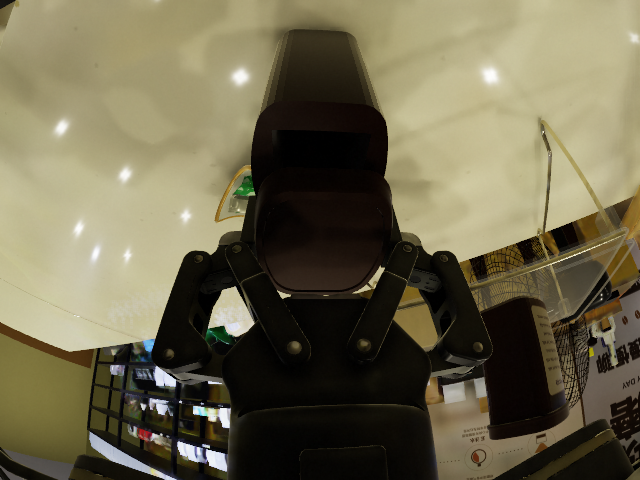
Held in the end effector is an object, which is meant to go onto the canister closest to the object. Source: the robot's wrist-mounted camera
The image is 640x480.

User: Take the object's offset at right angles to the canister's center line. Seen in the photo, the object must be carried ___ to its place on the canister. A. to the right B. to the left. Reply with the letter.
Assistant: B

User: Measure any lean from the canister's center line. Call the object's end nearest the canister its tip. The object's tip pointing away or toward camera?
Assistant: away

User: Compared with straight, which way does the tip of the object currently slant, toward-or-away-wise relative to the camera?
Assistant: Away from the camera

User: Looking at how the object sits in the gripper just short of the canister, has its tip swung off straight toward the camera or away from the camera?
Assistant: Its tip has swung 3° away from the camera.

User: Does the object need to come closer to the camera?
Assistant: Yes.

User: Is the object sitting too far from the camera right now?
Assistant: Yes

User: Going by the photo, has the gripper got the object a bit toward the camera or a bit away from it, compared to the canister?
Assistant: A bit away from the camera, 28.8 mm.
